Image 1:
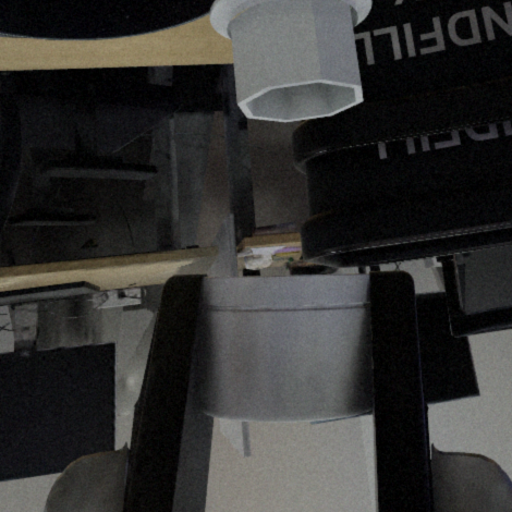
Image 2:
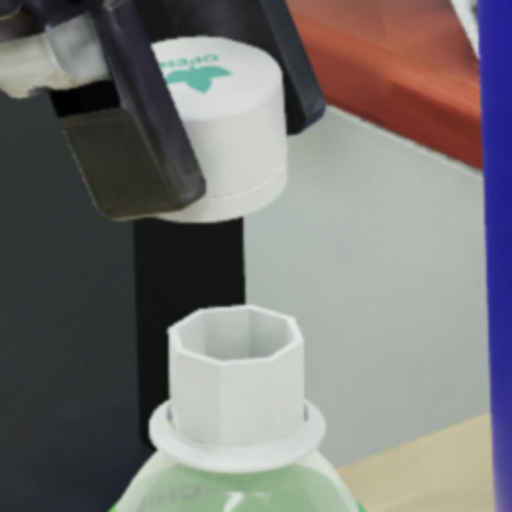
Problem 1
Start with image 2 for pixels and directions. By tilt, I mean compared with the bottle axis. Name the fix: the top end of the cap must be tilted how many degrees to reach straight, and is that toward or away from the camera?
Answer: 7 degrees away from the camera
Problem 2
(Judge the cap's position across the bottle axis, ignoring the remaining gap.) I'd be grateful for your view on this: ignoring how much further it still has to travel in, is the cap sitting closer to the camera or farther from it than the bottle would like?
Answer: closer
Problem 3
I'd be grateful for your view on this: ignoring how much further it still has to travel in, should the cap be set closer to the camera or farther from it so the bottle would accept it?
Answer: farther
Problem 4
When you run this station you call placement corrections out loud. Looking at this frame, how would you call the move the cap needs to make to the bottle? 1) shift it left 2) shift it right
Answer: 2
